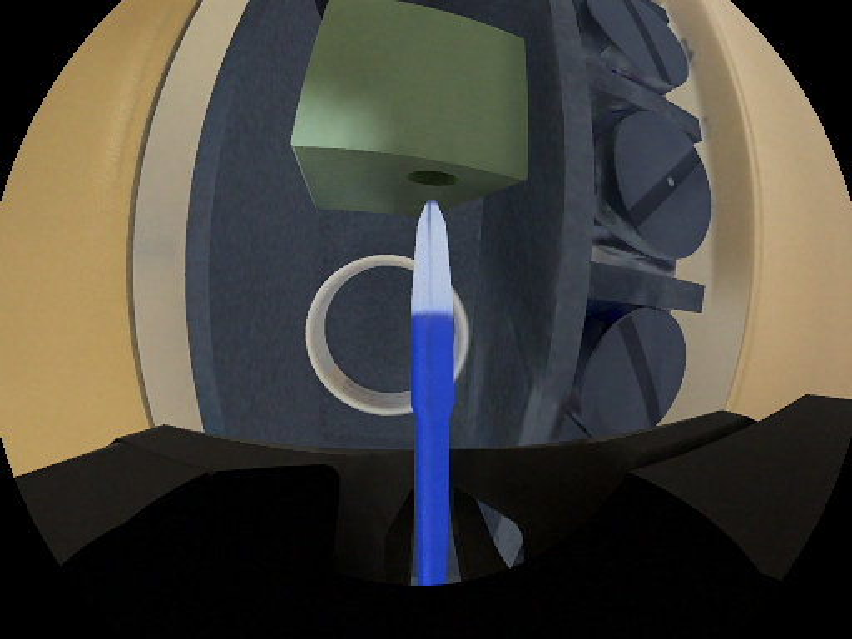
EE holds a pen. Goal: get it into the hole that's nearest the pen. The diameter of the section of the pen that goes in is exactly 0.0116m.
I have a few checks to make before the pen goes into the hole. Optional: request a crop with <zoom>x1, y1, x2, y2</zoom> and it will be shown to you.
<zoom>340, 140, 540, 340</zoom>
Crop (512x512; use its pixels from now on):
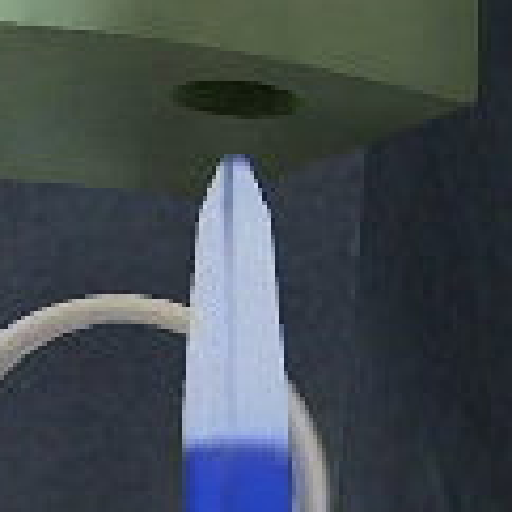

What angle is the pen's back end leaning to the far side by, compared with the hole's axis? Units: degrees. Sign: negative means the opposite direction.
-17

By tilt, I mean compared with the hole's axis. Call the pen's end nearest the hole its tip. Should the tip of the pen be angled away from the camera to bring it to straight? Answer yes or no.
no

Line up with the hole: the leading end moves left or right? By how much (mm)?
0.2 mm left

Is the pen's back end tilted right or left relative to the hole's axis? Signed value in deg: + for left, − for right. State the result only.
-4

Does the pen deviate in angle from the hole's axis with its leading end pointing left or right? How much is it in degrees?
4° left

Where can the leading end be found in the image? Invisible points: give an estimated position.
[234, 158]

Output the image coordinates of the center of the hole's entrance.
[236, 100]

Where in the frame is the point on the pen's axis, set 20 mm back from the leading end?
[235, 315]

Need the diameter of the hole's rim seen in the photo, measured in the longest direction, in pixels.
136

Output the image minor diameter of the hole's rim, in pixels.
36

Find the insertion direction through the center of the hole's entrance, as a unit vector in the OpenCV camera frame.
[0.08, -0.98, -0.18]

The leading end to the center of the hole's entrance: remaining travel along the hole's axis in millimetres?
6.7 mm

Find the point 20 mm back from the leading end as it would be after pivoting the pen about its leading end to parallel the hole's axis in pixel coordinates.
[221, 322]

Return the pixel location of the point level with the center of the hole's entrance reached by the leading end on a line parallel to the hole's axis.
[238, 106]
